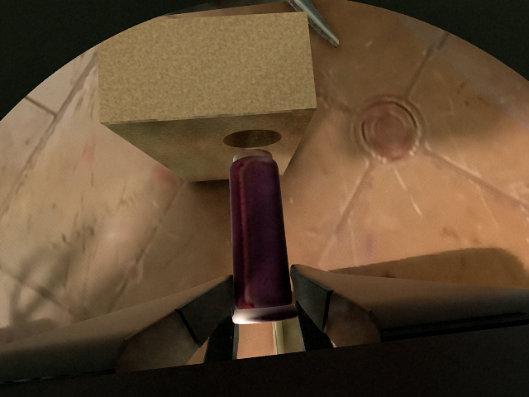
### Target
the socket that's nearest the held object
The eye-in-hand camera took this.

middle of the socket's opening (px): (252, 139)
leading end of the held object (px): (252, 157)
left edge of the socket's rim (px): (223, 141)
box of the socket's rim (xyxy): [222, 129, 281, 147]
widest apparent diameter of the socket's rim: 59 px
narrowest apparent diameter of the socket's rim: 18 px
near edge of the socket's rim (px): (251, 129)
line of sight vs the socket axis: 72°
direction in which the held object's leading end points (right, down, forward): [-0.08, -0.95, 0.31]
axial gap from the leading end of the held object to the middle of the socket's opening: 7.7 mm
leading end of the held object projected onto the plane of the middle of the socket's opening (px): (251, 139)
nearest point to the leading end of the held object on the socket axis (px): (254, 157)
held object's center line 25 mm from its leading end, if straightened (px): (257, 218)
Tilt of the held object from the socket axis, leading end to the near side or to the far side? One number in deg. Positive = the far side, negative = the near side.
12
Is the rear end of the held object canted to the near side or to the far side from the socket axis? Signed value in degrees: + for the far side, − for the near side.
-12
